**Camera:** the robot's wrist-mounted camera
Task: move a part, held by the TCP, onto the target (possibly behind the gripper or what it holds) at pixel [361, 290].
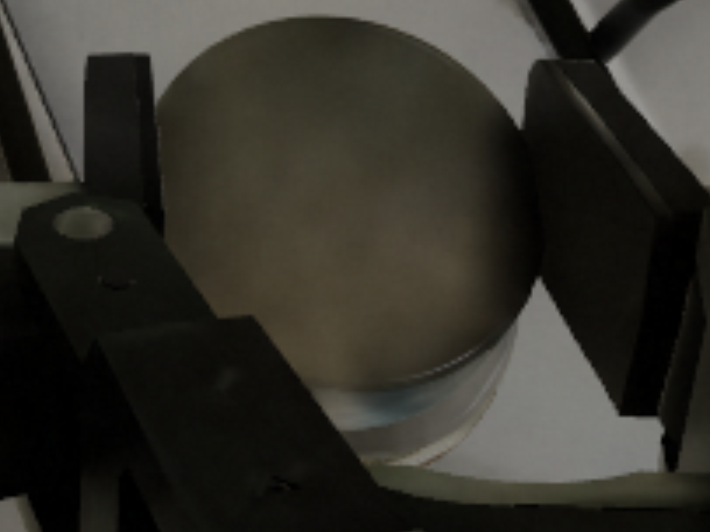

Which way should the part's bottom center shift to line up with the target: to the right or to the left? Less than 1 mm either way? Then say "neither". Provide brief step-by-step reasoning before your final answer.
Bottom at [320, 238], target at [361, 290]
Gap along the axis ≈ 11.7 mm
Pushed straight on, it lands at [309, 258]
Its miss has a component of 50.2 px to the left
Scale that way ≈ 8.17 px/mm
Offset = 50.2 / 8.17 = 6.1 mm
=> Right
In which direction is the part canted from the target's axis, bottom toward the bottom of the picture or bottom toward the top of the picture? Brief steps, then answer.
Bottom at [320, 238]
10 mm back along its center line: [335, 201]
If it were straight, that would be at [330, 219]
The difference has a component of 18.3 px toward the top of the picture
At about 8.96 px/mm, that's 18.3 / 8.96 = 2.0 mm
Its upper end leans asin(2.0 / 10) = 12° that way, so its bottom points toward the bottom of the picture
=> Down
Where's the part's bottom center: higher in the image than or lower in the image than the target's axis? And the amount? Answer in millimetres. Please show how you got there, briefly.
Bottom at [320, 238], target at [361, 290]
Gap along the axis ≈ 11.7 mm
Pushed straight on, it lands at [309, 258]
Its miss has a component of 32.5 px toward the top of the picture
Scale that way ≈ 8.16 px/mm
Offset = 32.5 / 8.16 = 4.0 mm
=> Higher, 4.0 mm
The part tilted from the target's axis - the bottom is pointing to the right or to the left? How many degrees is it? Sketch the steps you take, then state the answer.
Bottom at [320, 238]
10 mm back along its center line: [335, 201]
If it were straight, that would be at [330, 219]
The difference has a component of 6.5 px to the right
At about 9.11 px/mm, that's 6.5 / 9.11 = 0.7 mm
Its upper end leans asin(0.7 / 10) = 4° that way, so its bottom points to the left
=> Left, 4°
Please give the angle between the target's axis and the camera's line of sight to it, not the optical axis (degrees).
13°
